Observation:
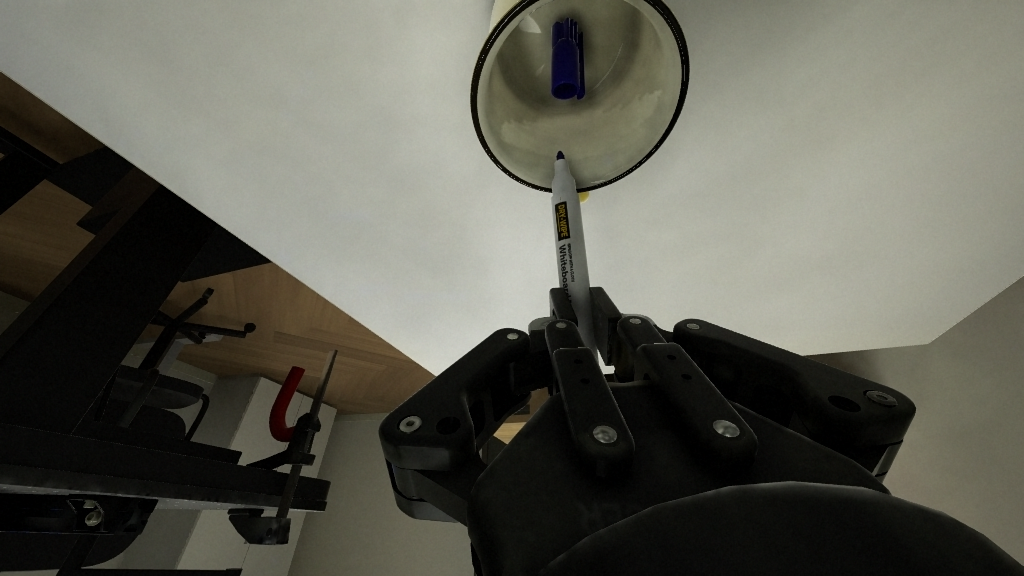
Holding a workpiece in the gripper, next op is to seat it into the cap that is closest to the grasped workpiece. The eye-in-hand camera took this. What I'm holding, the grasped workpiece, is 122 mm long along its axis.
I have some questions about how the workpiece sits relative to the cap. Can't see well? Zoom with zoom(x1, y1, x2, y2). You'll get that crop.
zoom(480, 10, 640, 170)
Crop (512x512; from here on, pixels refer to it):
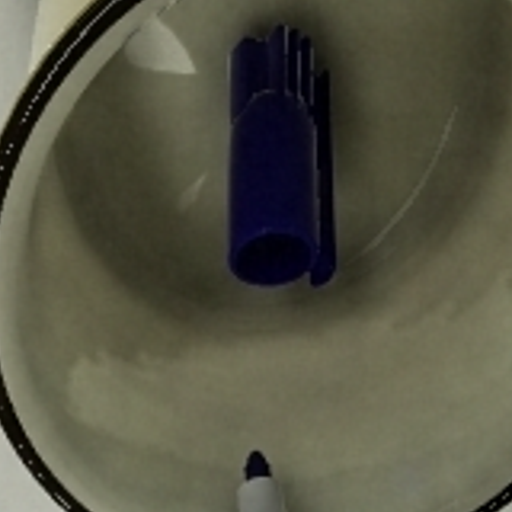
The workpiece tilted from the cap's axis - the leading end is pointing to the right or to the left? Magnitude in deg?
5 degrees left
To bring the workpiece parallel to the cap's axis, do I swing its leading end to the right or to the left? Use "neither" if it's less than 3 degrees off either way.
right
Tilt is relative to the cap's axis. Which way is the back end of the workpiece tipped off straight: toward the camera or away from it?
The back end is tipped toward the camera.
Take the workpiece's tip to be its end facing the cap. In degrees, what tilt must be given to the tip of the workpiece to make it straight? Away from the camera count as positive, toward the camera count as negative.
-8°
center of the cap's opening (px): (273, 259)
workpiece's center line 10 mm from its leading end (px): (260, 502)
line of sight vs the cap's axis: 55 degrees
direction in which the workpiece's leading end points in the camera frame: [-0.06, -0.97, 0.24]
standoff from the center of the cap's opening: 34.6 mm
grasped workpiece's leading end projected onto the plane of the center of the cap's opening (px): (253, 260)
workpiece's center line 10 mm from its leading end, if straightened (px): (255, 507)
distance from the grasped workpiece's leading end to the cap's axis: 3.3 mm
